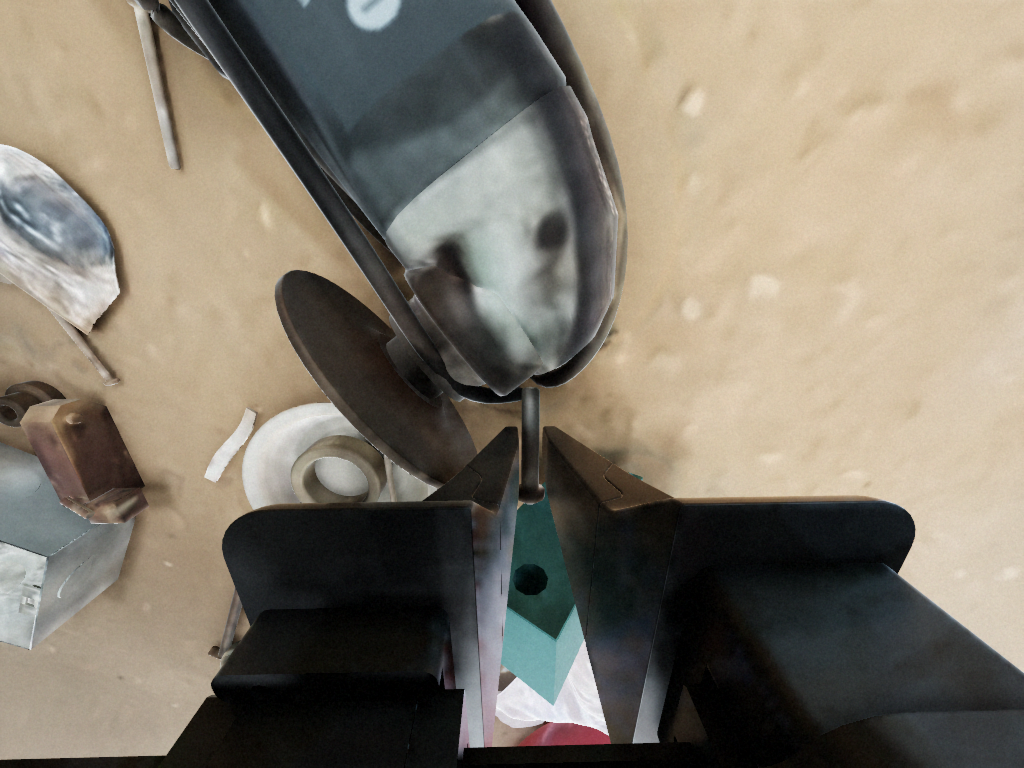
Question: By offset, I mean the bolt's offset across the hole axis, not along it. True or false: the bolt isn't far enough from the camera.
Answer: False
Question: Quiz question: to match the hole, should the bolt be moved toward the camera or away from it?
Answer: Toward it
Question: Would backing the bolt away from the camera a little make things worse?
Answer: Yes
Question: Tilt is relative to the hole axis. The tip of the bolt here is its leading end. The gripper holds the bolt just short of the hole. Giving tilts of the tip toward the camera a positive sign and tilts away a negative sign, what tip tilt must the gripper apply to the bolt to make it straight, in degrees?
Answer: -12°
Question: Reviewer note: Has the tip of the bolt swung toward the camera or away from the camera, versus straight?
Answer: The tip has swung 12° toward the camera.
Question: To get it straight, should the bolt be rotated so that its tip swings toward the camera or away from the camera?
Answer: Away from the camera
